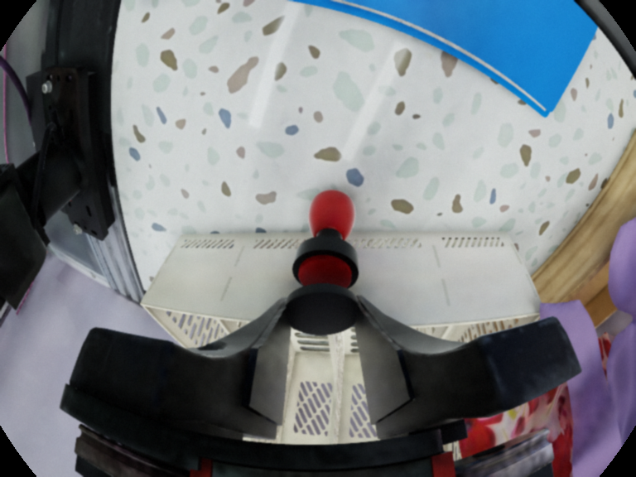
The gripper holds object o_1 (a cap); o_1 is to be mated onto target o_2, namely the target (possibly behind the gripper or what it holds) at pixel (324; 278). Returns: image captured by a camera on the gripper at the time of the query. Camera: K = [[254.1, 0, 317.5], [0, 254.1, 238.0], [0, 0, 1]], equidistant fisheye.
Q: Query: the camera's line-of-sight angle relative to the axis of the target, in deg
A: 51°
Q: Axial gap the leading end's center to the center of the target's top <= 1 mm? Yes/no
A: No
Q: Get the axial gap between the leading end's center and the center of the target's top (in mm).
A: 18 mm
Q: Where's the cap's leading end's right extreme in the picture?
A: [358, 307]
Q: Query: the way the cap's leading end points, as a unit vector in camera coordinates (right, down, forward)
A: [-0.01, -0.62, 0.79]
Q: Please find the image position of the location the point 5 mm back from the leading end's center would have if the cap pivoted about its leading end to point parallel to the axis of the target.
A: [320, 314]
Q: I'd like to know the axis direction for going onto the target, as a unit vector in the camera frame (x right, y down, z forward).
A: [0.11, -0.66, 0.74]
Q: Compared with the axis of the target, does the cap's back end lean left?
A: No
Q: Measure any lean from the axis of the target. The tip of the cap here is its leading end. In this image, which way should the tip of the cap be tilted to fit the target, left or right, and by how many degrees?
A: Right, 6 degrees
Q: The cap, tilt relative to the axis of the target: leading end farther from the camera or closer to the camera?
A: Farther
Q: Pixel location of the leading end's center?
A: [321, 306]
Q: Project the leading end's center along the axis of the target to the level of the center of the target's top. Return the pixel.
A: [324, 281]
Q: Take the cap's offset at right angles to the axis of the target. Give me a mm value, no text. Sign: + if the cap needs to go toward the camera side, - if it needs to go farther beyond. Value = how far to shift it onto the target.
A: 3
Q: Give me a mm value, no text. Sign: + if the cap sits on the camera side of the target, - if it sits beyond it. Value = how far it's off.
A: -3
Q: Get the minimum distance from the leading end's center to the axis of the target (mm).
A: 3 mm
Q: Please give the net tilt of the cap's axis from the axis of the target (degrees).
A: 7°
